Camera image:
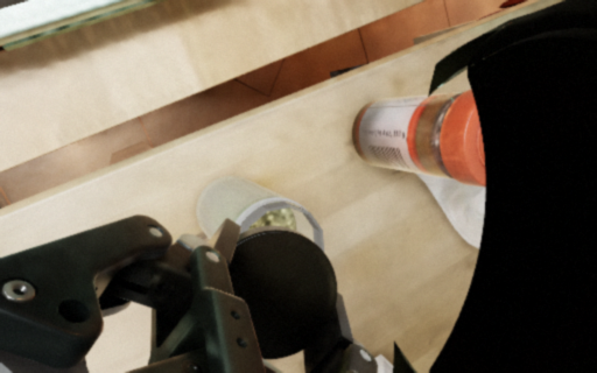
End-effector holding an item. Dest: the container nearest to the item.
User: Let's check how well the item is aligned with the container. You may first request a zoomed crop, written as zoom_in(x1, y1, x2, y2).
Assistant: zoom_in(90, 123, 340, 373)
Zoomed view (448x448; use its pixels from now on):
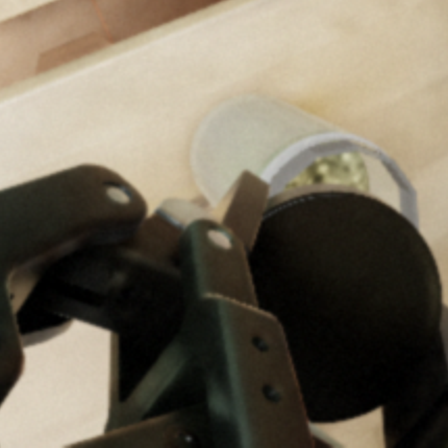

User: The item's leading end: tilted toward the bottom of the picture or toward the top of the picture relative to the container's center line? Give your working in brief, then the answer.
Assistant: Leading end at [321, 292]
10 mm back along its center line: [328, 305]
If it were straight, that would be at [337, 309]
The difference has a component of 4.4 px toward the top of the picture
At about 4.38 px/mm, that's 4.4 / 4.38 = 1.0 mm
Its tail end leans asin(1.0 / 10) = 6° that way, so its leading end points toward the bottom of the picture
=> Down

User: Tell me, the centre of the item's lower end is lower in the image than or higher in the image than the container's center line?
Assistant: Lower

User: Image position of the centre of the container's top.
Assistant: [345, 229]

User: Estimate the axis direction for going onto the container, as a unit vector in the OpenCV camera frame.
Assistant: [-0.39, -0.14, 0.91]

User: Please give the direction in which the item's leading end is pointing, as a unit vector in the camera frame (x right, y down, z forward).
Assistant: [-0.21, -0.05, 0.98]

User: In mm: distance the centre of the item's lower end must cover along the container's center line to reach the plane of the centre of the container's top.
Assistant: 23.5 mm

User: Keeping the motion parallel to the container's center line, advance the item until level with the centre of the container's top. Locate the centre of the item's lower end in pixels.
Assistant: [292, 259]

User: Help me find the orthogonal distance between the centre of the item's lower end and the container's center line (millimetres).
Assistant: 16.2
